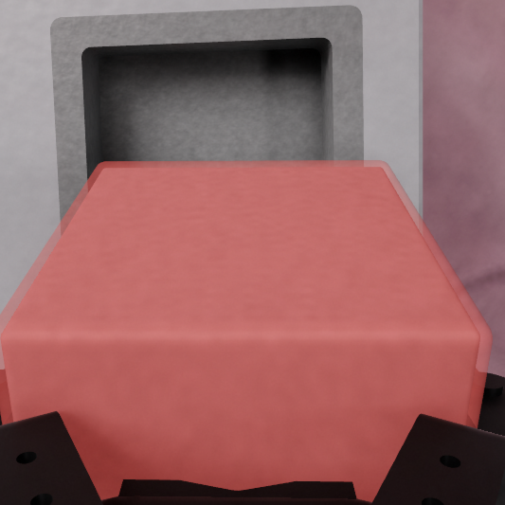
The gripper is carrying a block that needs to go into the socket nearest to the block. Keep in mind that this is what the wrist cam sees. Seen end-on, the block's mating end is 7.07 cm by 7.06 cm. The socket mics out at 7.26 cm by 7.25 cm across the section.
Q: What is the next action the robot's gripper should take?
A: Tilt the block's tail end 17° up in the image, pivoting on its leading end. Move the block 9.0 mm left and 29.1 mm up in the image. Then push it straight in.
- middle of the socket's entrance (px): x=209, y=168
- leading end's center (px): x=240, y=286
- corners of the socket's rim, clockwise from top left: x=78, y=46, x=332, y=37, x=335, y=286, x=93, y=293
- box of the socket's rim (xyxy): [78, 37, 335, 293]
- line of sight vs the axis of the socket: 4°
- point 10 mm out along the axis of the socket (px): x=208, y=170
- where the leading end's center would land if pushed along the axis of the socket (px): x=239, y=266
